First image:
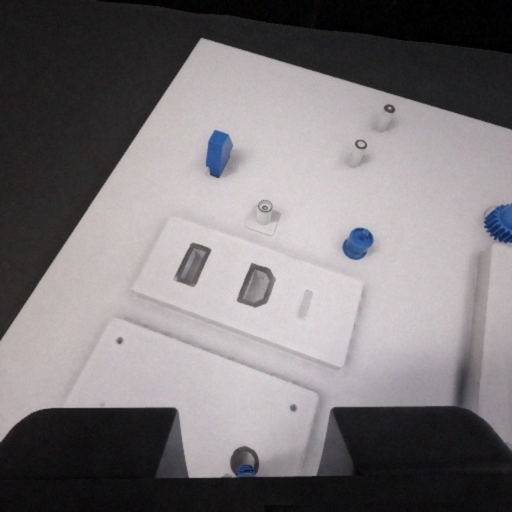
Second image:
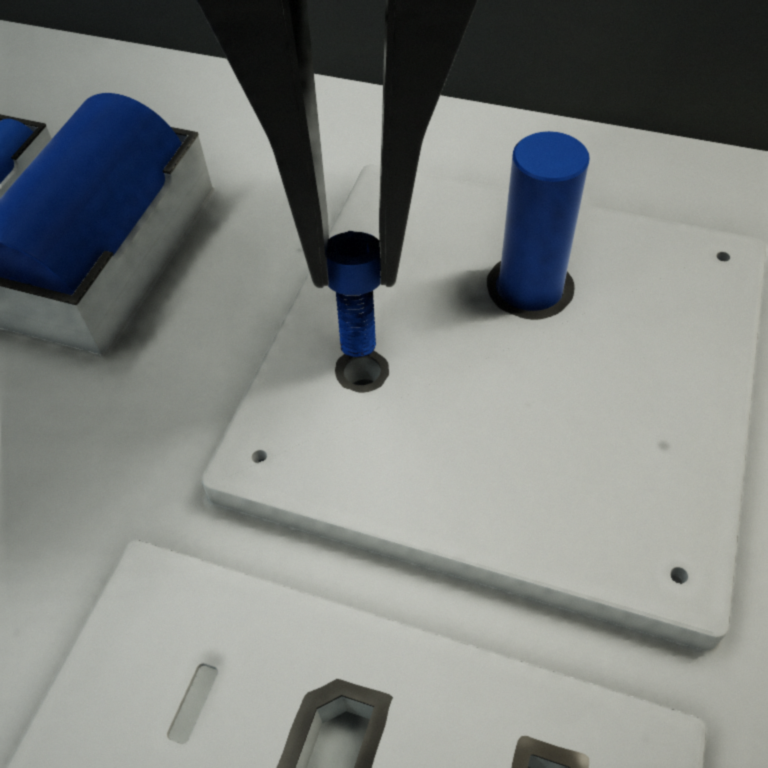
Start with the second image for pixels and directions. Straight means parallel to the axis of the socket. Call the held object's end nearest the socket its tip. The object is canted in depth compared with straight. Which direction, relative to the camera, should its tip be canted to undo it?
Away from the camera
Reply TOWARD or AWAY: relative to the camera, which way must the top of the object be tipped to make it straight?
TOWARD
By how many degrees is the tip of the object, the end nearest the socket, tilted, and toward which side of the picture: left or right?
2° to the left
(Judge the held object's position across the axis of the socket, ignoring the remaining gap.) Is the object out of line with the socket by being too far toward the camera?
No
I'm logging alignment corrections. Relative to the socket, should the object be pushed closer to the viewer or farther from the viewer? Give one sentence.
It should be pushed closer to the viewer.
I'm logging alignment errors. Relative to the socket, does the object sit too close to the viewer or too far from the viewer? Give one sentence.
It sits too far from the viewer.
